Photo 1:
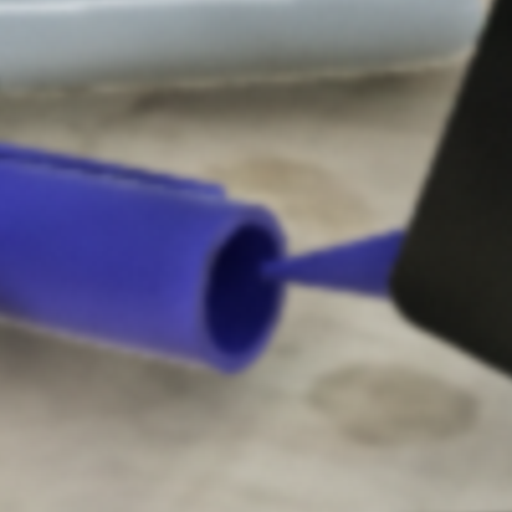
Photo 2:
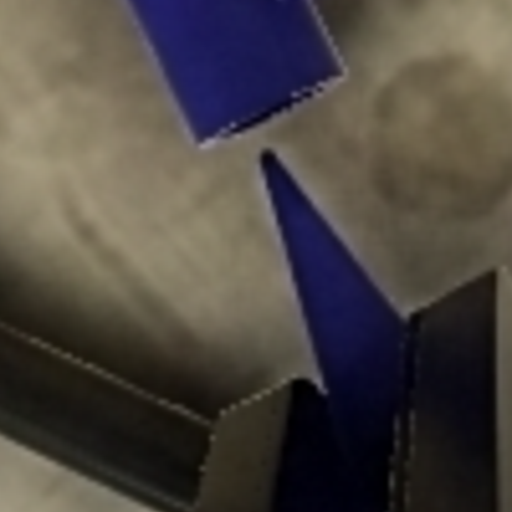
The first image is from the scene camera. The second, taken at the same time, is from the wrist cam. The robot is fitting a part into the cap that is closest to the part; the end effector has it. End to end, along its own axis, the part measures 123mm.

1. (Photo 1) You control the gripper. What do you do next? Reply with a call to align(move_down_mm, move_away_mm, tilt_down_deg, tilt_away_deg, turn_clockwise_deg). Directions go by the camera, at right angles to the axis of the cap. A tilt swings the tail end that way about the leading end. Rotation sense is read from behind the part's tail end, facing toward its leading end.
align(1.4, 1.9, 12, 1, 0)

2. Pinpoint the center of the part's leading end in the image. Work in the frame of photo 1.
(261, 271)

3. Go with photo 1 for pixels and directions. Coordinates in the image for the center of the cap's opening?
(243, 289)

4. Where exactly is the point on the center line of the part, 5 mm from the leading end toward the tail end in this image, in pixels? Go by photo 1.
(328, 269)

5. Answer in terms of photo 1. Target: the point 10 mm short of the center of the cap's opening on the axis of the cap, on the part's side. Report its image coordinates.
(372, 315)

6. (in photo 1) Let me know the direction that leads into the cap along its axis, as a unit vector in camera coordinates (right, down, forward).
[-0.92, -0.19, 0.33]

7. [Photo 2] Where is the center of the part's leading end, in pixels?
(263, 151)

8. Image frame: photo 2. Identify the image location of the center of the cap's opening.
(273, 112)

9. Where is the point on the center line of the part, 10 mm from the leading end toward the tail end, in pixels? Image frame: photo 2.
(329, 279)

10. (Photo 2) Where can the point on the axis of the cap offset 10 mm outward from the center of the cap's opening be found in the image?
(336, 240)

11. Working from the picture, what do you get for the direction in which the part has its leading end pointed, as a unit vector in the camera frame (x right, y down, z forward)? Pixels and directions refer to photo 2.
[-0.46, -0.82, 0.35]

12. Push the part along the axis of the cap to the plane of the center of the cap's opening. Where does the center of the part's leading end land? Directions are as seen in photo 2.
(249, 122)

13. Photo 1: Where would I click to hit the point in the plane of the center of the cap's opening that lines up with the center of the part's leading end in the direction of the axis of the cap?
(233, 266)
